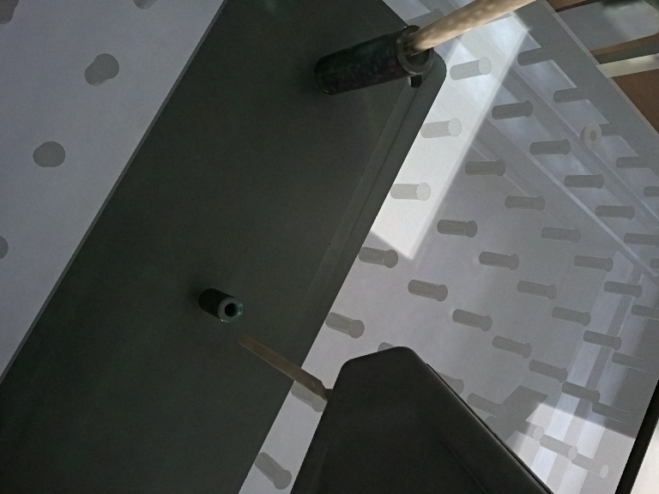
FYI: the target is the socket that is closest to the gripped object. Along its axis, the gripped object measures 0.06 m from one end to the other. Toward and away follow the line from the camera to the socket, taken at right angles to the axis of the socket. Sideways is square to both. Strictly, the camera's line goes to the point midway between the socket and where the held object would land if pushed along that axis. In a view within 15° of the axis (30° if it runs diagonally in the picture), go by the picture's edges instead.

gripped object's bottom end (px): (242, 338)
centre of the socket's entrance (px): (231, 310)
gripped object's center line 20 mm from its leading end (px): (286, 367)
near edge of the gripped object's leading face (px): (238, 336)
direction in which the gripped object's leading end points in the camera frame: [-0.51, -0.12, 0.85]

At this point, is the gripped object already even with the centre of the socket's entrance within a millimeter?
no
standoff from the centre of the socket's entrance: 23.3 mm
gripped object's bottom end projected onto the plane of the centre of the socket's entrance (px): (204, 317)

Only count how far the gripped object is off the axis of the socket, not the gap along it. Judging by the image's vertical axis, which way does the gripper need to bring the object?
Up

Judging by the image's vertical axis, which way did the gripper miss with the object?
Down

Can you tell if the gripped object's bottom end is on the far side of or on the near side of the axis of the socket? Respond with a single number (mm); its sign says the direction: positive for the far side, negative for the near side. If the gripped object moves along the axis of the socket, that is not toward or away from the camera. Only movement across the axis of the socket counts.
-5.2

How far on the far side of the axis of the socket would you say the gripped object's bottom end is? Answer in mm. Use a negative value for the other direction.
-5.2
